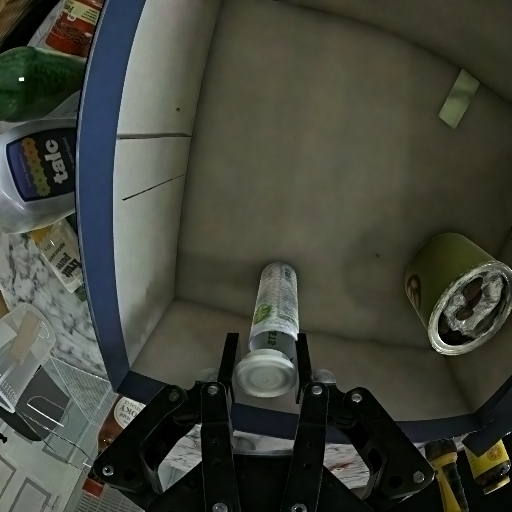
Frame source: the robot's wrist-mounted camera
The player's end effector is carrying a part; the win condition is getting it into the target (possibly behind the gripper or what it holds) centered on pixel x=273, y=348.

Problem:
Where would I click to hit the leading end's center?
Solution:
[265, 365]
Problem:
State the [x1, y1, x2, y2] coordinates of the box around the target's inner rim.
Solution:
[249, 330, 297, 363]
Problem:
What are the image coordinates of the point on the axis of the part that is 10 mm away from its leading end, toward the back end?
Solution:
[265, 379]
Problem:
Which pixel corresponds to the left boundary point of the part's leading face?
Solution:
[241, 363]
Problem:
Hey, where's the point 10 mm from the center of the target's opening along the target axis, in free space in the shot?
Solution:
[272, 360]
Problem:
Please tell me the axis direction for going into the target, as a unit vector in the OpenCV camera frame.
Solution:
[0.11, -0.43, 0.90]
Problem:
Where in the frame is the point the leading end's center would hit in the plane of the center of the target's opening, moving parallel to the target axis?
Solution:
[267, 352]
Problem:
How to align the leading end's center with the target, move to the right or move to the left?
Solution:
right
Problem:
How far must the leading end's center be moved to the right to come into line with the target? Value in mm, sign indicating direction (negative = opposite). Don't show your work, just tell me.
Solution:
+3
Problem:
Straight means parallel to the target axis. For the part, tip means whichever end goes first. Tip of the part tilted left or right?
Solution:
Left
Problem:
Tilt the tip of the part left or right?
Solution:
Right
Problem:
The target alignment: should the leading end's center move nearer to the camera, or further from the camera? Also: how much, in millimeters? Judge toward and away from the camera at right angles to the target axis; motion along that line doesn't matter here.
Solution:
4 mm nearer
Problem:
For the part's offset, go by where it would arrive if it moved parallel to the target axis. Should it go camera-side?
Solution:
Yes.
